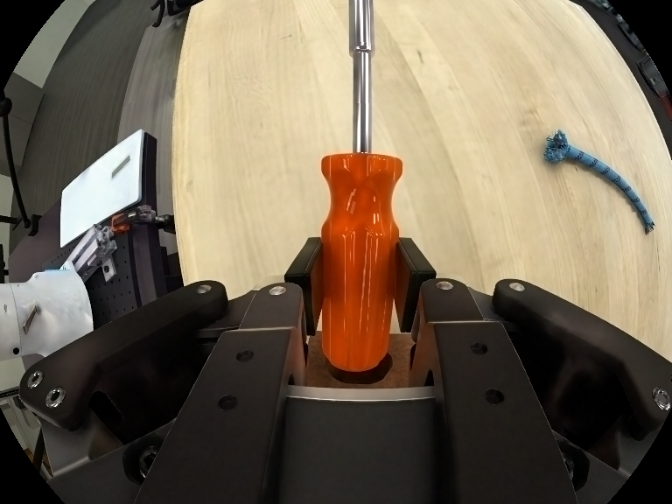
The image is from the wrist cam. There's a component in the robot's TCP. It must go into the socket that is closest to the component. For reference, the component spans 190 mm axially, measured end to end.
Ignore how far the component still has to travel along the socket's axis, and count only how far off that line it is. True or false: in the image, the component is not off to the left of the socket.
False
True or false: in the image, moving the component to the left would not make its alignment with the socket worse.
False
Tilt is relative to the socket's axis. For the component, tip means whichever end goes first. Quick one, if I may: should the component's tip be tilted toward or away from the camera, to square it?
Away
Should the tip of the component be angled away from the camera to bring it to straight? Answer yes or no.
yes
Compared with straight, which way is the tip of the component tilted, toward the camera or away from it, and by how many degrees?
Toward the camera, 2°
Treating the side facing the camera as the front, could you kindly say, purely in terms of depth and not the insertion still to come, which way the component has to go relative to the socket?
Toward the back
